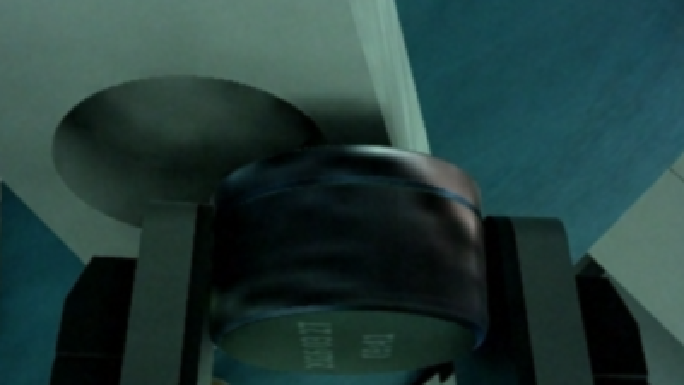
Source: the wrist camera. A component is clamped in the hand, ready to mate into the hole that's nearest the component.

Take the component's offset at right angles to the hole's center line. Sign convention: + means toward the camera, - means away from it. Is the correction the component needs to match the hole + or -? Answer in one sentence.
The correction is +.

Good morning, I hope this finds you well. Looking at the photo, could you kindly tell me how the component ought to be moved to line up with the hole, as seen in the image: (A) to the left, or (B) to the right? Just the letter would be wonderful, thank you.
A

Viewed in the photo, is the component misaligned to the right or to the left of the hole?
Right

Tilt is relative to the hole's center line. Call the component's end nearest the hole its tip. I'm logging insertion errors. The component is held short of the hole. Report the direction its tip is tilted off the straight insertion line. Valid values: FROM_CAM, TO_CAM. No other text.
TO_CAM

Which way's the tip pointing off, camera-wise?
Toward the camera.
